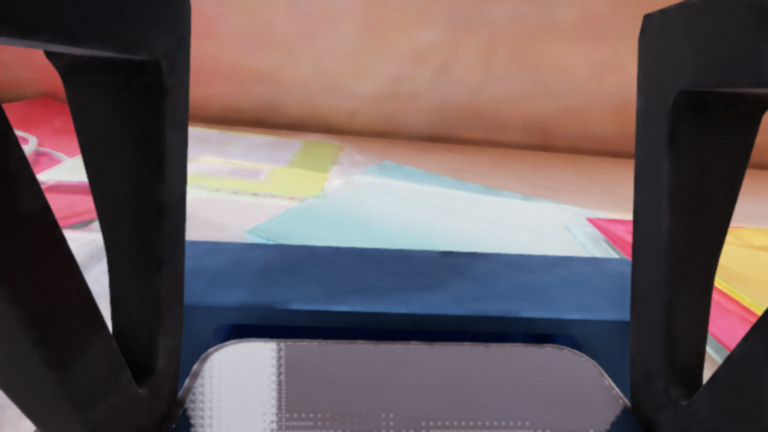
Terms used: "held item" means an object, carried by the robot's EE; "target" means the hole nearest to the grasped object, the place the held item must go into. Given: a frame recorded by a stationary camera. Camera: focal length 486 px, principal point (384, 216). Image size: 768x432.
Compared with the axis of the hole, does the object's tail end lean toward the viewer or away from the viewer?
Toward

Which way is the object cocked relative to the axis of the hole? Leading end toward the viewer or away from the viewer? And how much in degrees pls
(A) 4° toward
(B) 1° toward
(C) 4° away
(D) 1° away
C

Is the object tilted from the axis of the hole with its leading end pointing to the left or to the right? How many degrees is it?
2° left

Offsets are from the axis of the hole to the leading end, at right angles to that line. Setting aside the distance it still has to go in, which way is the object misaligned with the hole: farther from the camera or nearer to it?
Nearer

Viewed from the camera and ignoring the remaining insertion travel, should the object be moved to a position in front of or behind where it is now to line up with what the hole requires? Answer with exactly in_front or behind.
behind

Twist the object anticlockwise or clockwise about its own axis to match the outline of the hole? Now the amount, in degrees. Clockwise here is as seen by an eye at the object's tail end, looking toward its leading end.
0°

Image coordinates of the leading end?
(399, 357)

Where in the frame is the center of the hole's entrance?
(398, 354)

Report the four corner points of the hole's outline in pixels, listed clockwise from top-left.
(208, 322), (586, 335), (573, 383), (212, 373)

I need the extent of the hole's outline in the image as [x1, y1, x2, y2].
[208, 322, 586, 383]

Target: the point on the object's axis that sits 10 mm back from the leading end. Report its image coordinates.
(403, 388)

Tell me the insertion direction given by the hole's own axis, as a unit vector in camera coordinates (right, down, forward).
[-0.03, -0.37, 0.93]

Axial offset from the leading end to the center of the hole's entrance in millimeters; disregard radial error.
3.6 mm

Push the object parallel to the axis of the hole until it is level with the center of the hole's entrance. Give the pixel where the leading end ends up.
(398, 346)

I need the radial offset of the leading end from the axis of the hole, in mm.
2.1
